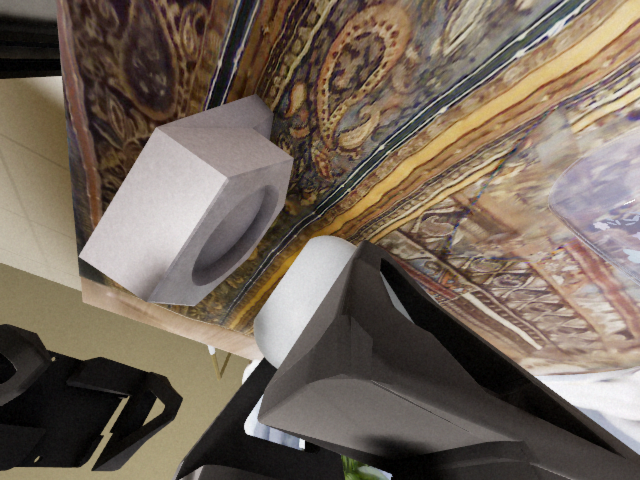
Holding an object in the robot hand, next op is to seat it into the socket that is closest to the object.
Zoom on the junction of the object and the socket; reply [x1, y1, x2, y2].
[50, 90, 390, 430]
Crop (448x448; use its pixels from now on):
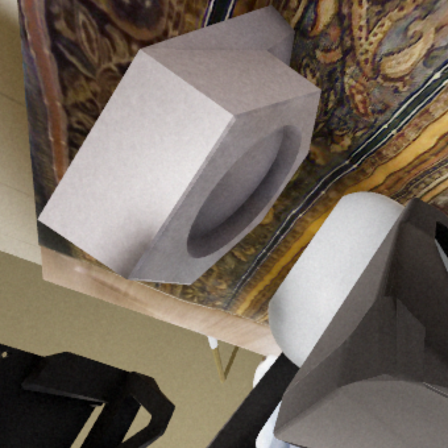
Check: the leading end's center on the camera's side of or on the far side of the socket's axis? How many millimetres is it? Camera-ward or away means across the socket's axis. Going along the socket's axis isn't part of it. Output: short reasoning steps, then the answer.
Leading end at (307, 246), socket at (254, 191)
Gap along the axis ≈ 31.8 mm
Pushed straight in, it lands at (240, 198)
Its miss has a component of 6.2 px towards the camera
Scale that way ≈ 0.79 px/mm
Offset = 6.2 / 0.79 = 7.8 mm
Answer: Camera's side, 7.8 mm
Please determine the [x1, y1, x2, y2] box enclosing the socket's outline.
[186, 124, 301, 258]
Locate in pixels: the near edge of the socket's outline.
(228, 170)
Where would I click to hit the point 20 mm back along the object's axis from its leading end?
(350, 275)
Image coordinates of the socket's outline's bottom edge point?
(199, 258)
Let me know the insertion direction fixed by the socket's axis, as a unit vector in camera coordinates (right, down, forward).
[-0.81, -0.58, -0.03]
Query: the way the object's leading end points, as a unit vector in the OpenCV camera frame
[-0.82, -0.57, -0.04]
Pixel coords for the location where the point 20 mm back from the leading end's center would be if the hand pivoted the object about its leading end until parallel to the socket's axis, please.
(349, 275)
